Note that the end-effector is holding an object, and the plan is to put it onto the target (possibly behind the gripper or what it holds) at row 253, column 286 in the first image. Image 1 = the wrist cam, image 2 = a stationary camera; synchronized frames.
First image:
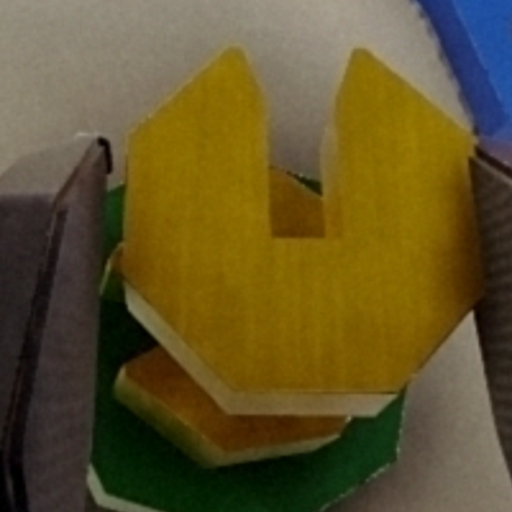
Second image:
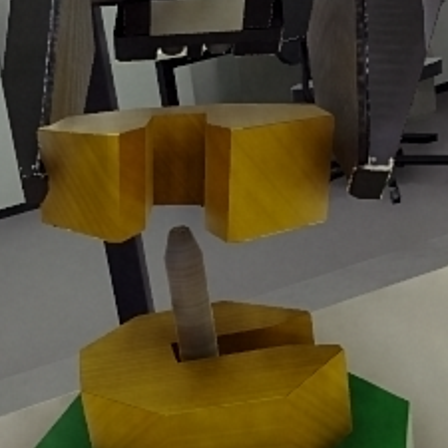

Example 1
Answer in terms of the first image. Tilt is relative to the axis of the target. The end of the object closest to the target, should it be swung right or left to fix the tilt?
It should be swung left.
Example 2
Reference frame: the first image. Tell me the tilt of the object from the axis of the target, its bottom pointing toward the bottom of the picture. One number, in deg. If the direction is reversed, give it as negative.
-1.8
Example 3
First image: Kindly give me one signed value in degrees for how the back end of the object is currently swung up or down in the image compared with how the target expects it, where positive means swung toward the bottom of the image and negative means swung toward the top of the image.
+1.8°
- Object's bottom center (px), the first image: [293, 244]
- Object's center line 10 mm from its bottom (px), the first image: [302, 213]
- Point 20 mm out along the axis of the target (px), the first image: [337, 185]
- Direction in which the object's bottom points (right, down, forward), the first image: [0.01, 0.48, 0.87]
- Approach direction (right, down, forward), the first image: [-0.15, 0.51, 0.85]
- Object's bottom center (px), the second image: [177, 210]
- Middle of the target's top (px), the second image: [179, 235]
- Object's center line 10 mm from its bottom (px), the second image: [178, 138]
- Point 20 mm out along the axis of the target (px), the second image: [156, 93]
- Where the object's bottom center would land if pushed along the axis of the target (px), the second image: [181, 234]
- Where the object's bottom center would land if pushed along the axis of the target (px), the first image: [285, 254]
